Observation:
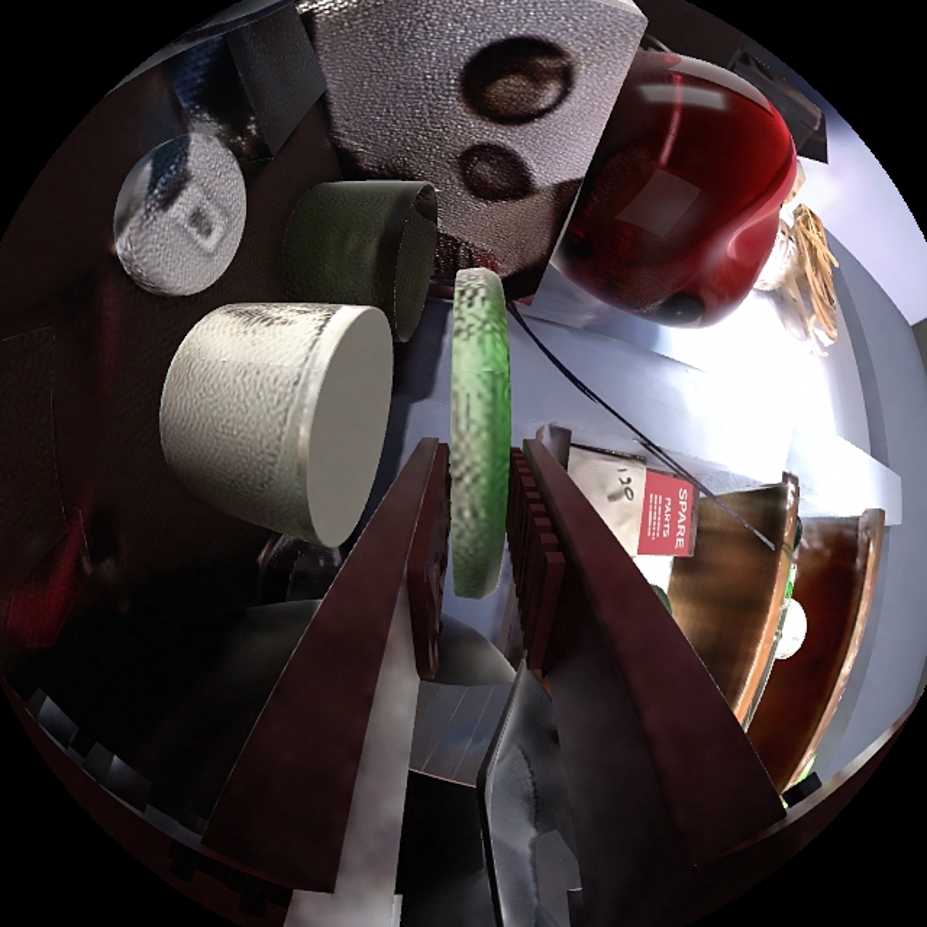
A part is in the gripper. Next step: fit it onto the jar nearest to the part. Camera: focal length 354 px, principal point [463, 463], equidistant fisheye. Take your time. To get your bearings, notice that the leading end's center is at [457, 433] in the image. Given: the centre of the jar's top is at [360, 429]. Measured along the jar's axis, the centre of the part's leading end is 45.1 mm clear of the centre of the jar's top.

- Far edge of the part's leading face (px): [460, 435]
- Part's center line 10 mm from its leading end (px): [484, 433]
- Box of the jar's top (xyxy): [306, 307, 393, 549]
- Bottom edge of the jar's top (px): [343, 544]
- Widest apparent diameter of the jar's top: 246 px
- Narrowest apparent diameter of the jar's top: 75 px
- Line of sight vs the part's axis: 88°
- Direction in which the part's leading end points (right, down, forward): [-1.00, -0.01, 0.01]
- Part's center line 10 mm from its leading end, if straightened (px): [483, 438]
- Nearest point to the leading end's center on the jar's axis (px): [456, 447]
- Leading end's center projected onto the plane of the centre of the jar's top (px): [345, 412]
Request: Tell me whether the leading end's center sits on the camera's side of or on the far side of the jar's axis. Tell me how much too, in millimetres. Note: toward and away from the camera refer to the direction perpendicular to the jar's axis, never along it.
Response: Can't tell exactly from this view: probably between 32.0 mm to the camera's side and 22.0 mm to the camera's side. A closer look or another angle would help.
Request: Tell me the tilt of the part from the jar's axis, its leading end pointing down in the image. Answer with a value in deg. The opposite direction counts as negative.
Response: 10
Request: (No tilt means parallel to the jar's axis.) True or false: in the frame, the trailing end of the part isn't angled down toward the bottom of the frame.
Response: True
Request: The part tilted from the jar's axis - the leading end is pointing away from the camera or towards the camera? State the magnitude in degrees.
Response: 1° away
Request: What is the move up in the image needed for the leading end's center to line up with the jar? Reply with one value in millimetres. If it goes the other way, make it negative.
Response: -5.7
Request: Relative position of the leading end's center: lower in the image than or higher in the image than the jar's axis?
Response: Higher
